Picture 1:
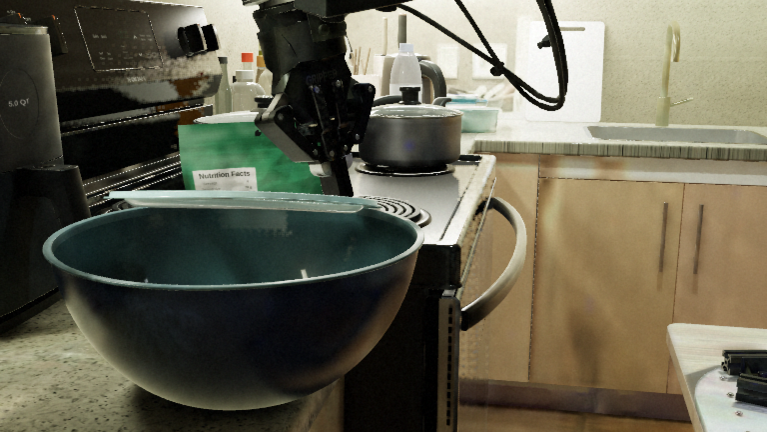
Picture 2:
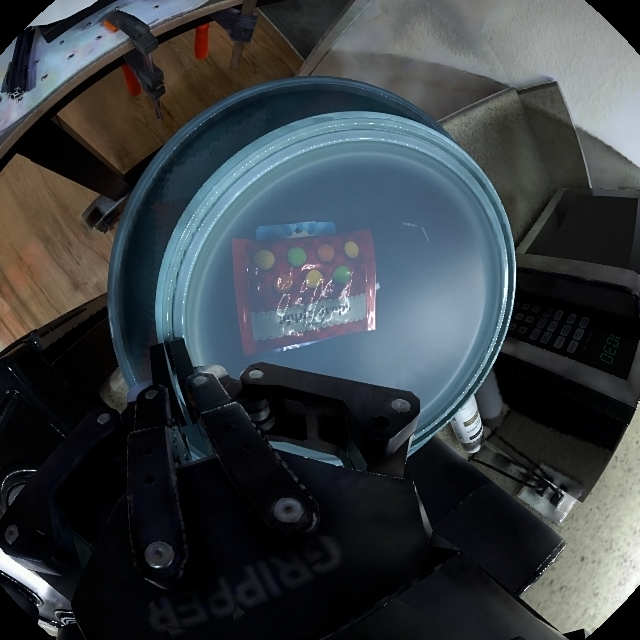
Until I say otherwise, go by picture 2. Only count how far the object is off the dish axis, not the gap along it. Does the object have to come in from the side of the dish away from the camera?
No

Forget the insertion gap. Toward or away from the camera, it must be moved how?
Away from the camera

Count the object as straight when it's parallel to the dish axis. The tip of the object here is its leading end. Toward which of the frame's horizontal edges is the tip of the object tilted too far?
Toward the top edge

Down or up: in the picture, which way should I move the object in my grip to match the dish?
up

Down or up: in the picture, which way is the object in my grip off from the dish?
down

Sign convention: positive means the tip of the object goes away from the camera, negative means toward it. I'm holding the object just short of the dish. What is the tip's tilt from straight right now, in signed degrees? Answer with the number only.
5

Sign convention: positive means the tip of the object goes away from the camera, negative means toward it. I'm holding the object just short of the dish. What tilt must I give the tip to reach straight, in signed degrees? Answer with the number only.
-5
